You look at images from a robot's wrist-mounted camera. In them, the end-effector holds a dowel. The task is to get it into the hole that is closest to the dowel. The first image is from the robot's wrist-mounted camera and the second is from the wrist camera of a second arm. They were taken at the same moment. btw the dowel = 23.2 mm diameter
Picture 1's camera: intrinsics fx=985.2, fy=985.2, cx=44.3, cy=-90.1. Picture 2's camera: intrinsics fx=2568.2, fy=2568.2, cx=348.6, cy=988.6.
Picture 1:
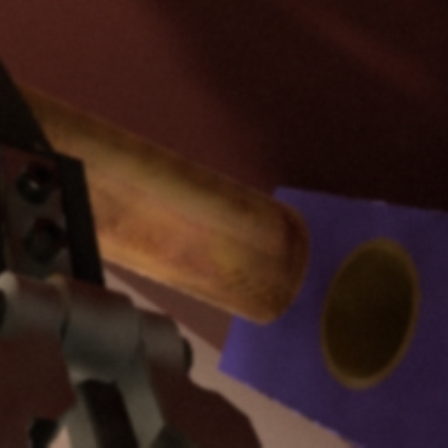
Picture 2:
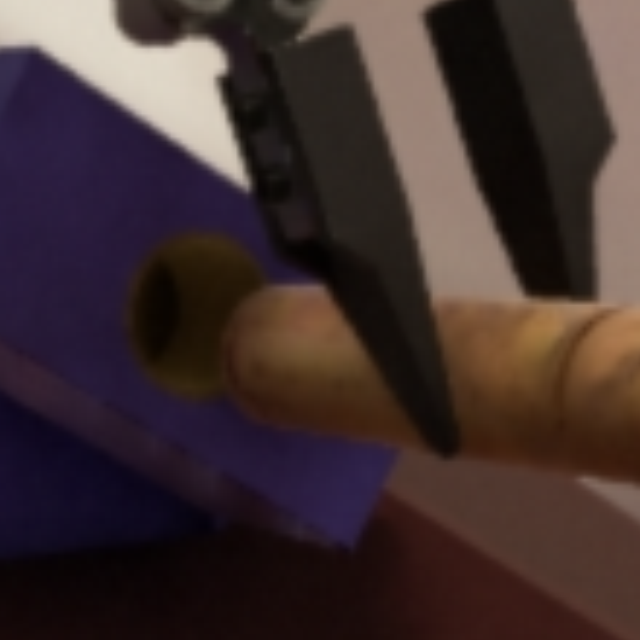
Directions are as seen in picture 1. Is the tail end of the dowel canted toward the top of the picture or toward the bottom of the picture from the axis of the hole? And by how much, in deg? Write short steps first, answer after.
Leading end at (275, 264)
30 mm back along its center line: (146, 207)
If it were straight, that would be at (146, 205)
The difference has a component of 1.4 px toward the bottom of the picture
At about 5.37 px/mm, that's 1.4 / 5.37 = 0.3 mm
Its tail end leans asin(0.3 / 30) = 1° that way, so its leading end points toward the top of the picture
Final answer: down, 1°

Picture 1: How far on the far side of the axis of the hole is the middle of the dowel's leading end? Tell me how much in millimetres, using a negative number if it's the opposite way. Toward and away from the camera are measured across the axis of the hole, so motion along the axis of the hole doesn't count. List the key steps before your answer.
Picture 1: leading end at (275, 264), hole at (367, 311)
Picture 2: leading end at (279, 356), hole at (200, 316)
Let g be the gap along the axis, d the offset away from picture 1's camera, and s the offset downward in picture 1
s ≈ -0.9 mm
In picture 1 it looks 18.3 mm out along the axis: 0.81 g + 0.59 d = 18.3
In picture 2 it looks 13.8 mm out along the axis: 0.43 g + 0.8 d + 0.41 s = 13.8
Solving: g = 15.9 mm, d = 9.2 mm
Final answer: 9.2
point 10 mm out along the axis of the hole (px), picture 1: (324, 291)
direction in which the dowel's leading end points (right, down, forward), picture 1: [0.87, 0.44, 0.21]
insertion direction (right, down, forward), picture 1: [0.87, 0.45, 0.19]
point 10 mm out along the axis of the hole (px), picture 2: (226, 319)
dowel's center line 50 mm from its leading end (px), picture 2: (428, 373)
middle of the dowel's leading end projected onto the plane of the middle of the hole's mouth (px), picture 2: (237, 350)
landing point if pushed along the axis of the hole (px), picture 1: (342, 294)
